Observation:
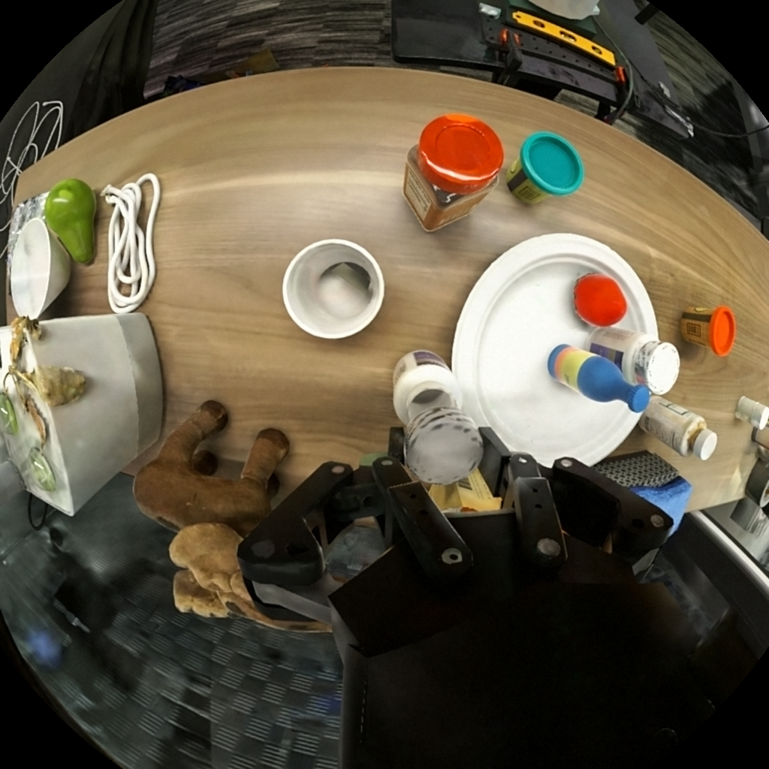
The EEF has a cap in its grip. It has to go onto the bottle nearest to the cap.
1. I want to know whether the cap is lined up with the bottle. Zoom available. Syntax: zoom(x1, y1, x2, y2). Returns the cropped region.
zoom(390, 380, 530, 520)
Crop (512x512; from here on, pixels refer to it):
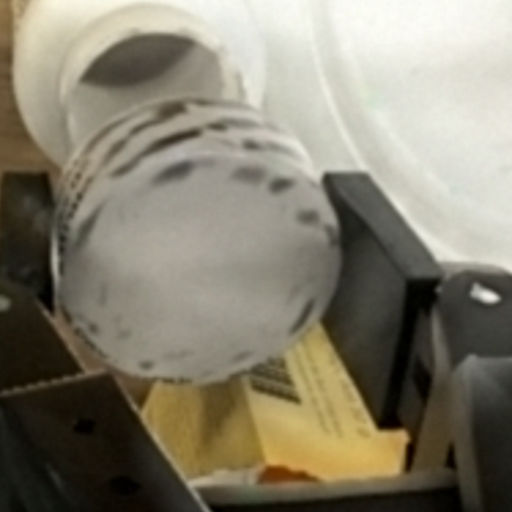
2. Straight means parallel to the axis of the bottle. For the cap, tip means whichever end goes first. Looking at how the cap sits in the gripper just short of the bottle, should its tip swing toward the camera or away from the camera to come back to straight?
Its tip should swing 6° away from the camera.
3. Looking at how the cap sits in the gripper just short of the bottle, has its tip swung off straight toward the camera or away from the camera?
Its tip has swung 6° toward the camera.
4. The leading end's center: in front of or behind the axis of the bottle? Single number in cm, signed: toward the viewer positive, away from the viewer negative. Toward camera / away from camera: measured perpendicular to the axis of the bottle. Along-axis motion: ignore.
-0.5
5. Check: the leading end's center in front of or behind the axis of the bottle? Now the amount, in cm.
behind, 0.5 cm
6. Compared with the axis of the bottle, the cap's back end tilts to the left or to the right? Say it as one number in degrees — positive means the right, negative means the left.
-2
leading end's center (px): (185, 209)
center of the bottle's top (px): (155, 116)
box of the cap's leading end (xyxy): [52, 89, 314, 315]
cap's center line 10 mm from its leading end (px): (194, 247)
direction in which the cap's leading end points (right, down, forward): [0.03, -0.37, 0.93]
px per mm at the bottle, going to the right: 6.2
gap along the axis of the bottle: 2.4 cm
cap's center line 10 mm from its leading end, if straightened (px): (195, 240)
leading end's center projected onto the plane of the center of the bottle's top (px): (164, 146)
